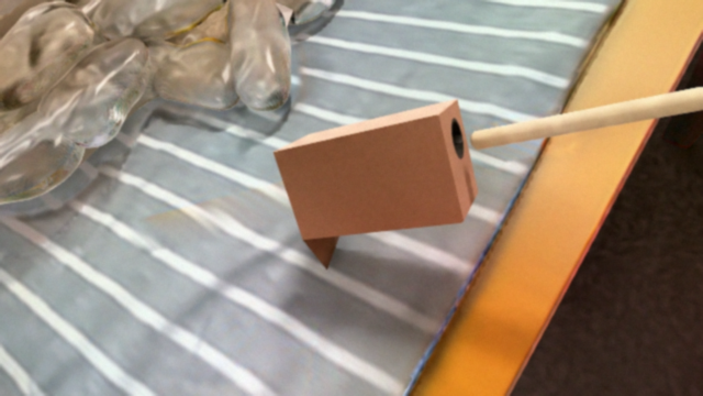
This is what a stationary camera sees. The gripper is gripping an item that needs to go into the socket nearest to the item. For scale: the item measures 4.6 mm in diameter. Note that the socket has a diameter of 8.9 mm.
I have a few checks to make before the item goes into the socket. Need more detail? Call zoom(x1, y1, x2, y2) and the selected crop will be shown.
zoom(390, 30, 560, 200)
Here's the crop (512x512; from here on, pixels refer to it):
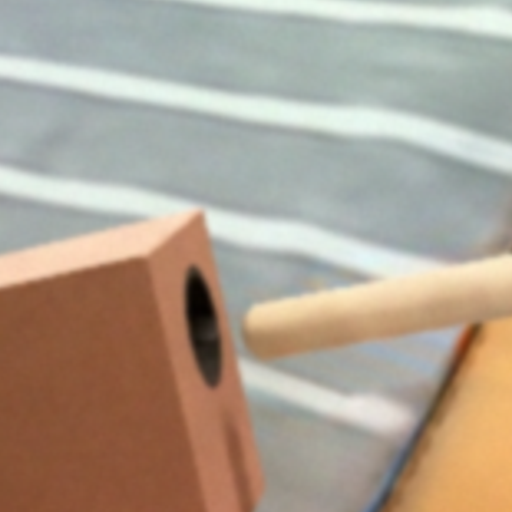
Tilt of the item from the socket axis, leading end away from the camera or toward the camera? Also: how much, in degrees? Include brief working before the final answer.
If it were straight, the item would be seen about 77° from end-on
It's seen about 76° from end-on
Its back end leans 77 - 76 = 1° toward the camera, so its leading end points away from the camera
Answer: Away, 1°
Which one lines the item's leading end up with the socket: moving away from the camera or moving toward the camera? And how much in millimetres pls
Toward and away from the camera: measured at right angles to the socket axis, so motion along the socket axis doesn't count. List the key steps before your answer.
Leading end at [246, 335], socket at [203, 327]
Gap along the axis ≈ 3.0 mm
Pushed straight in, it lands at [210, 342]
Its miss has a component of 4.2 px away from the camera
Scale that way ≈ 3.05 px/mm
Offset = 4.2 / 3.05 = 1.4 mm
Answer: Toward, 1.4 mm
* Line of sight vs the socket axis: 76°
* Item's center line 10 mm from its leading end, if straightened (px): [371, 311]
